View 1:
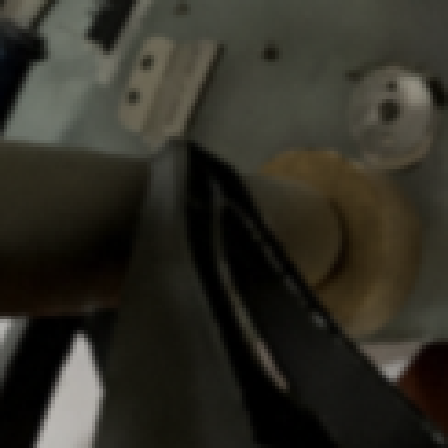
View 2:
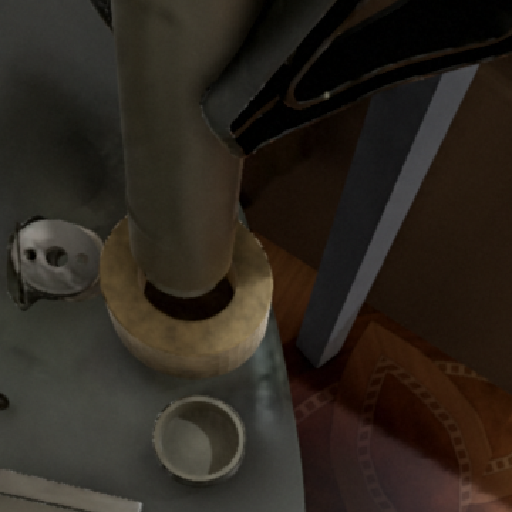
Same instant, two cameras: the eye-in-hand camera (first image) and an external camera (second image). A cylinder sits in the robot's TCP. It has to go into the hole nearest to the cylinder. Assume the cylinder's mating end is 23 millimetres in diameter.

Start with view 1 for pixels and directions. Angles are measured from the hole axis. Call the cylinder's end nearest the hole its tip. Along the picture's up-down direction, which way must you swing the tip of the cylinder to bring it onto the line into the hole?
Downward

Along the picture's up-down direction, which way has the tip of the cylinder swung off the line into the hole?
Upward

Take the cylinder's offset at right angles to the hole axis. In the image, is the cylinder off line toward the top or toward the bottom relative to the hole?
Toward the top

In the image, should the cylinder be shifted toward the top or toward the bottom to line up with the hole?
Toward the bottom

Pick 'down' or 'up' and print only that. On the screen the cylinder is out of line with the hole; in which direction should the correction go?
down

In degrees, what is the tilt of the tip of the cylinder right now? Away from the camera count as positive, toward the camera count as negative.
+8°

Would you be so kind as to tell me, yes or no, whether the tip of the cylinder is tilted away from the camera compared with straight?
Yes

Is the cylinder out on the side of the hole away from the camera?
No
